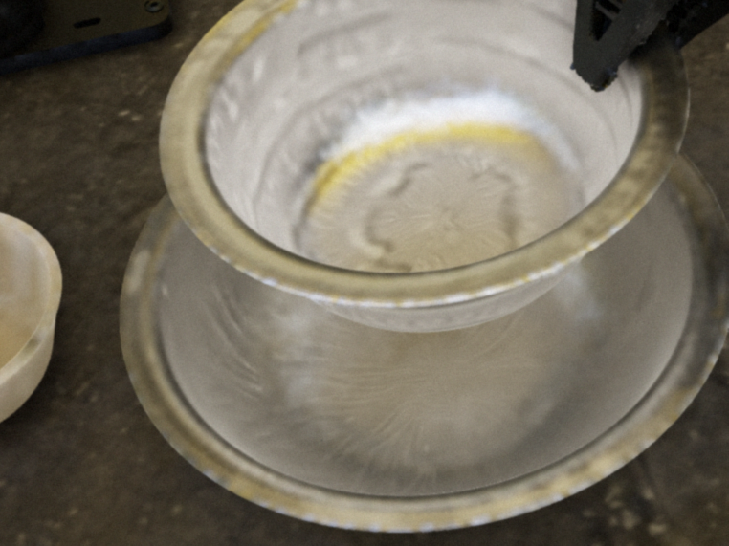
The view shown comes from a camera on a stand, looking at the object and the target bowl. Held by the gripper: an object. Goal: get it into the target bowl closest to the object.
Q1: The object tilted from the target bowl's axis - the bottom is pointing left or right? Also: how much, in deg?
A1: 0°
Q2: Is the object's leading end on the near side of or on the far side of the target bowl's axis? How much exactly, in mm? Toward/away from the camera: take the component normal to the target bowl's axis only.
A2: 11.2 mm to the far side
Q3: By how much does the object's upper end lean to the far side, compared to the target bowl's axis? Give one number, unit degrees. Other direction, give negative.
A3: -1
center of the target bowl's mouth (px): (417, 263)
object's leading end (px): (438, 222)
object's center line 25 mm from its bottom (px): (430, 175)
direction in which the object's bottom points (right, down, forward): [0.15, 0.64, 0.76]
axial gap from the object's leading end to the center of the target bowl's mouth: 8.2 mm
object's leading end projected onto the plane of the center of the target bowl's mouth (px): (440, 237)
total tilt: 1°
